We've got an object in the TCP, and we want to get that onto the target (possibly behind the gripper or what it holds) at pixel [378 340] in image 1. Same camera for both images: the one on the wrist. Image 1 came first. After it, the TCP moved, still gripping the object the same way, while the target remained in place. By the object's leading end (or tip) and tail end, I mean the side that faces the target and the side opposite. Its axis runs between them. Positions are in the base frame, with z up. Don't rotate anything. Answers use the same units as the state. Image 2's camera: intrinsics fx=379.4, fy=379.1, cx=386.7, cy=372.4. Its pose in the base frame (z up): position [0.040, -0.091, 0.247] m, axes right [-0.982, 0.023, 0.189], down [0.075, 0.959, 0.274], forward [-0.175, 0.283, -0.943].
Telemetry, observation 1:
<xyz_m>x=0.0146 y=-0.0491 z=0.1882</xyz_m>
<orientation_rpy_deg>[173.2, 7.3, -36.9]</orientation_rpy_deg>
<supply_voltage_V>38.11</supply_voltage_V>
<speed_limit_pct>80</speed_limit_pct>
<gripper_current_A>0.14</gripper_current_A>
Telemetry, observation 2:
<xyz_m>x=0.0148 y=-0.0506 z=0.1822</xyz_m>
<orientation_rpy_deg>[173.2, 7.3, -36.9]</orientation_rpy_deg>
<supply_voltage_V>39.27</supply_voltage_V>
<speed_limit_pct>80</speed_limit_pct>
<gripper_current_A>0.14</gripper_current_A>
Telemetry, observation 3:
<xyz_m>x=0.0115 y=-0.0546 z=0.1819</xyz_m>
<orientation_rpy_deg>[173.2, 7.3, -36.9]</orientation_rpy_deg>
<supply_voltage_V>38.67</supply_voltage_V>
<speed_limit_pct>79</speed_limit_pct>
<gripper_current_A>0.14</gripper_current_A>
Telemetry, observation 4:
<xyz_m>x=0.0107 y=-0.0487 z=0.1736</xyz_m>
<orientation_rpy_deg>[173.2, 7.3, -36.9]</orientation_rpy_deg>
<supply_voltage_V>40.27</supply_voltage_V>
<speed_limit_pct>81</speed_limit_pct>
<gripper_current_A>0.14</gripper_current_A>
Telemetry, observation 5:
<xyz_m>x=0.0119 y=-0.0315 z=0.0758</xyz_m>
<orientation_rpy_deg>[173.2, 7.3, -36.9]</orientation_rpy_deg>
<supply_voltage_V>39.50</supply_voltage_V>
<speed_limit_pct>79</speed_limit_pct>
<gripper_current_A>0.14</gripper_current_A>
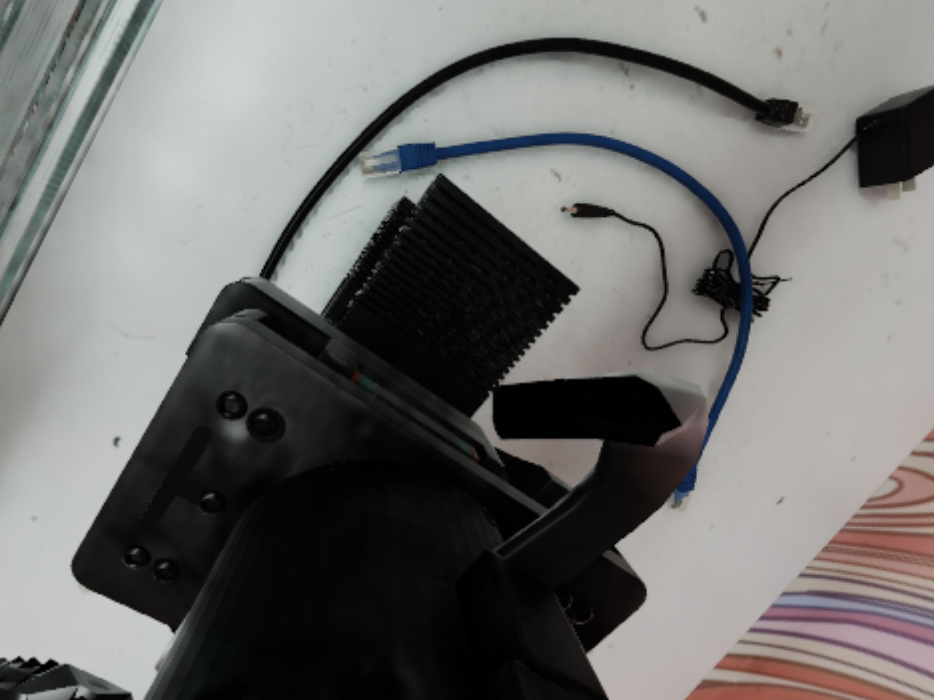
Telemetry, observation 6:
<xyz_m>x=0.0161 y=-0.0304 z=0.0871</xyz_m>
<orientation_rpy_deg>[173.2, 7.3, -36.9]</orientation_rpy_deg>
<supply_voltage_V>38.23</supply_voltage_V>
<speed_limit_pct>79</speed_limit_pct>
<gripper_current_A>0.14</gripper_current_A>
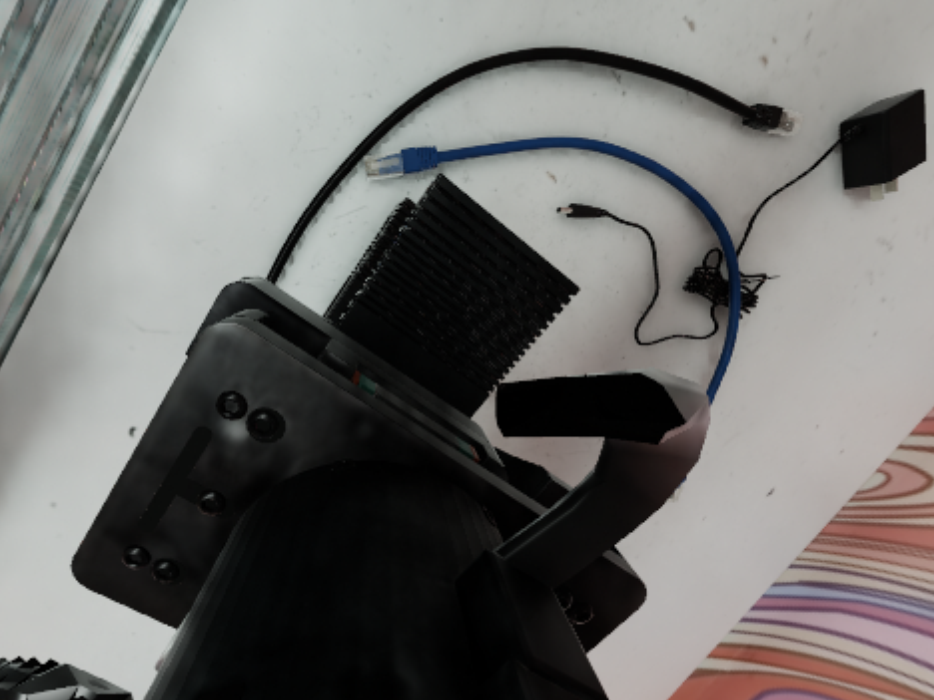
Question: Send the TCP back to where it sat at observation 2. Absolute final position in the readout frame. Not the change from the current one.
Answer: x=0.0148 y=-0.0506 z=0.1822
